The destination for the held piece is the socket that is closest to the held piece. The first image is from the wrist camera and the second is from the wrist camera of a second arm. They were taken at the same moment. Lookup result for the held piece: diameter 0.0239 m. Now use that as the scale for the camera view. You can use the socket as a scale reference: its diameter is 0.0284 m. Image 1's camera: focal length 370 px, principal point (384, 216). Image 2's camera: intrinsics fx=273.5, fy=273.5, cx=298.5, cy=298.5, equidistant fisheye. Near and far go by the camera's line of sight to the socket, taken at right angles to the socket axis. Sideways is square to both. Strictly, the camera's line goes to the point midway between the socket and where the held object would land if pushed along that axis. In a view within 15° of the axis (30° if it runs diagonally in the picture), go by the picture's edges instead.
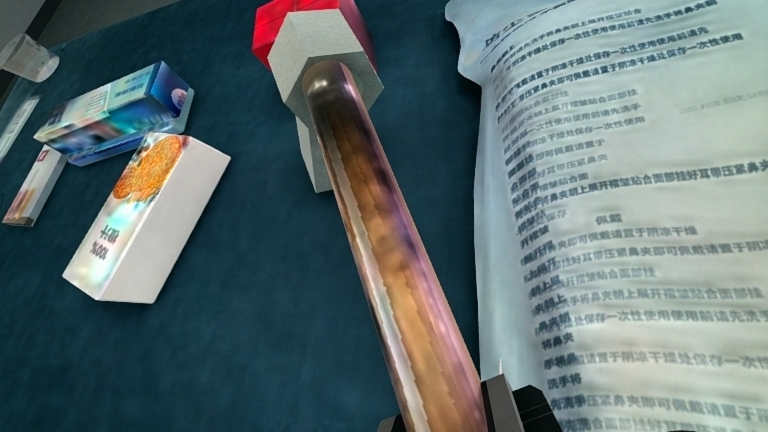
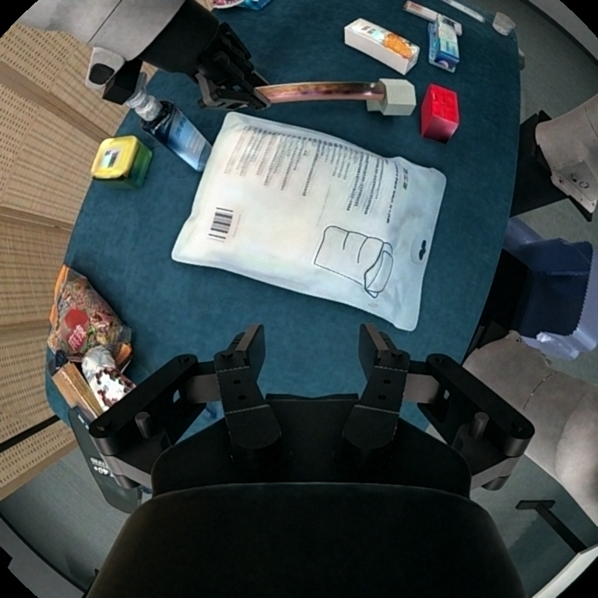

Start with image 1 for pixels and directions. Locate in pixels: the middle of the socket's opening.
(336, 95)
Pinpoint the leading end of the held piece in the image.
(326, 81)
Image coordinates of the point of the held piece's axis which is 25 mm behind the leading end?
(339, 116)
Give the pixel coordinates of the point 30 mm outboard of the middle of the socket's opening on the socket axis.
(355, 135)
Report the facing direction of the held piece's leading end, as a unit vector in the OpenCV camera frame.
[-0.30, -0.81, 0.51]
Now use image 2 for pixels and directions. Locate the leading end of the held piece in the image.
(381, 91)
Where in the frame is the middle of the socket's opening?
(381, 96)
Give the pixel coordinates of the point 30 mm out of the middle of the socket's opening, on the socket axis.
(359, 96)
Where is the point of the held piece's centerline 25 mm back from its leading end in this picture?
(363, 90)
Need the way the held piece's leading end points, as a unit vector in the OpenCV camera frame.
[1.00, -0.07, -0.03]
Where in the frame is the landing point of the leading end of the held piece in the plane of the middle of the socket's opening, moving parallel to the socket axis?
(383, 91)
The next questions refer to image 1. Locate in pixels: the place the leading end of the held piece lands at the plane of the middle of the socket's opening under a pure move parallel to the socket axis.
(325, 78)
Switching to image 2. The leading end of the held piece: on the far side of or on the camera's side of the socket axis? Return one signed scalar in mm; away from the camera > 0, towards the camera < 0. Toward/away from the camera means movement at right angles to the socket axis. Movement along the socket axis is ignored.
-9
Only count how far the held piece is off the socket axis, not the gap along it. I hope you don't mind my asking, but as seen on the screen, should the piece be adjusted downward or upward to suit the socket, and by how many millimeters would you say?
Downward, 7 mm
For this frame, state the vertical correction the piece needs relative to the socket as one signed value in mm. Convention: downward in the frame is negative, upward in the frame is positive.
-7 mm
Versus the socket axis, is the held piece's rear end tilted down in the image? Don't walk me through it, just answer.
no
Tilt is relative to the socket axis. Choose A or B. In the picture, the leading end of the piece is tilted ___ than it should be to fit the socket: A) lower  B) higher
A
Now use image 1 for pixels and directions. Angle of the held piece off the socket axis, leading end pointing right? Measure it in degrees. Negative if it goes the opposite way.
4
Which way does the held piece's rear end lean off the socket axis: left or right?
left
